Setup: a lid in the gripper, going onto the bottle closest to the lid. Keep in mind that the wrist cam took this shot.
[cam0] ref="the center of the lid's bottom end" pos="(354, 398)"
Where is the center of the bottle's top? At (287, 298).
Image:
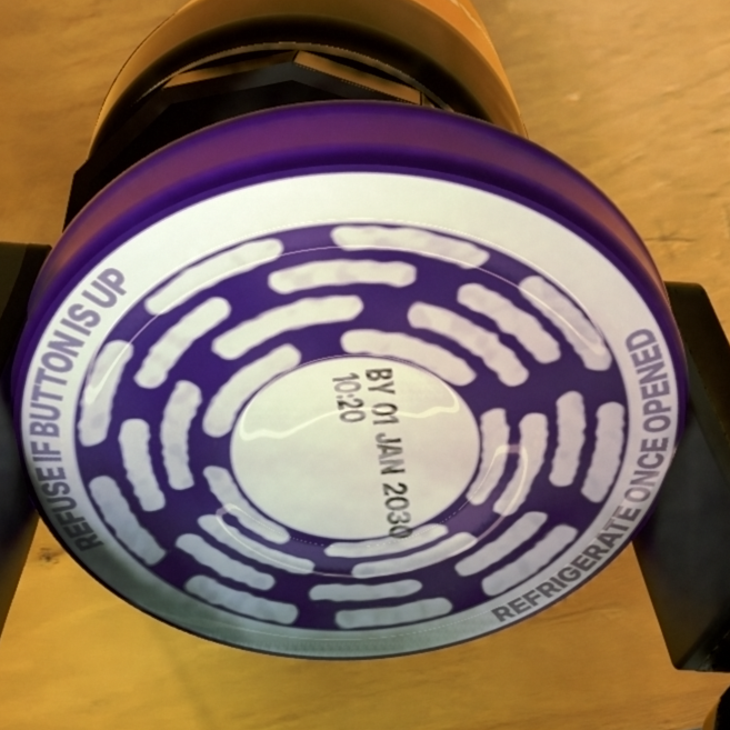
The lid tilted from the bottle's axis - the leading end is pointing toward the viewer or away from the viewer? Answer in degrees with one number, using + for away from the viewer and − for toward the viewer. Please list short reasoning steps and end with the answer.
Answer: Leading end at (354, 398)
10 mm back along its center line: (356, 466)
If it were straight, that would be at (348, 452)
The difference has a component of 12.7 px away from the viewer
At about 8.71 px/mm, that's 12.7 / 8.71 = 1.5 mm
Its back end leans asin(1.5 / 10) = 9° that way, so its leading end points toward the viewer
So: -9

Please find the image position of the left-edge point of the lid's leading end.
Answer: (21, 359)

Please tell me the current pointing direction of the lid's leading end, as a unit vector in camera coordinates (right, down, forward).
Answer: [-0.06, -0.57, 0.82]

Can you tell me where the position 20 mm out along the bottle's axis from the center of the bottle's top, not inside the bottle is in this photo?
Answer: (265, 376)

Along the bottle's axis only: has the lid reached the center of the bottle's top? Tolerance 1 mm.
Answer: no

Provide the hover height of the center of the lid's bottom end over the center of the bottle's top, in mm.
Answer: 23.6 mm

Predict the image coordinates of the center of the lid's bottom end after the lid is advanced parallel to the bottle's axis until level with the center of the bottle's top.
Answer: (364, 301)

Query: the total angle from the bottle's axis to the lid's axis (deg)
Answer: 10°
